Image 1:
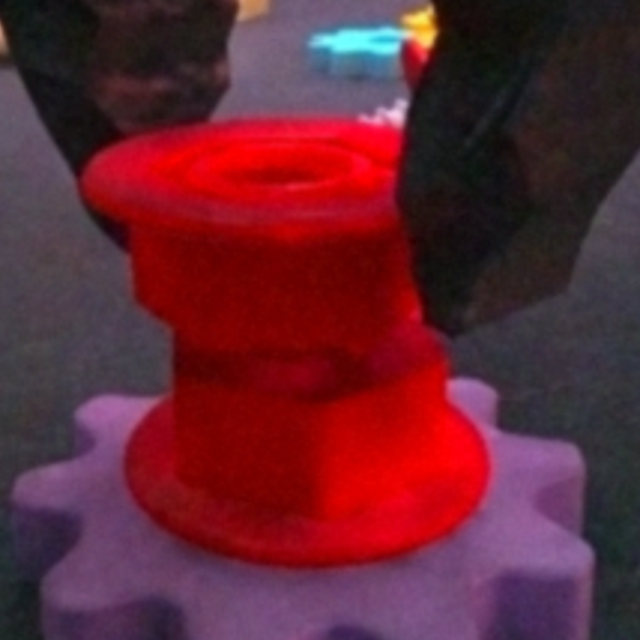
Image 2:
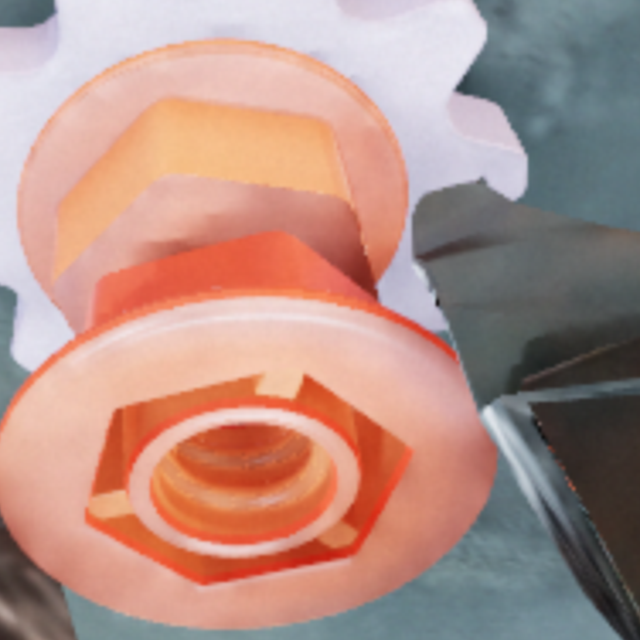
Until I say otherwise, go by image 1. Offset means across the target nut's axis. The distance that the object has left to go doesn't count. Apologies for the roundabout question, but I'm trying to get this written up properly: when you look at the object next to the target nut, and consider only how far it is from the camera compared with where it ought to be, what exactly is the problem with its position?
It's too close to the camera

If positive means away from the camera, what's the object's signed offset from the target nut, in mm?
-1.2 mm

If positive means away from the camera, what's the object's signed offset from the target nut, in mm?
-1.2 mm

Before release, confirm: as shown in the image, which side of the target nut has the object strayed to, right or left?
Left

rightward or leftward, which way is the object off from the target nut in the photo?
leftward
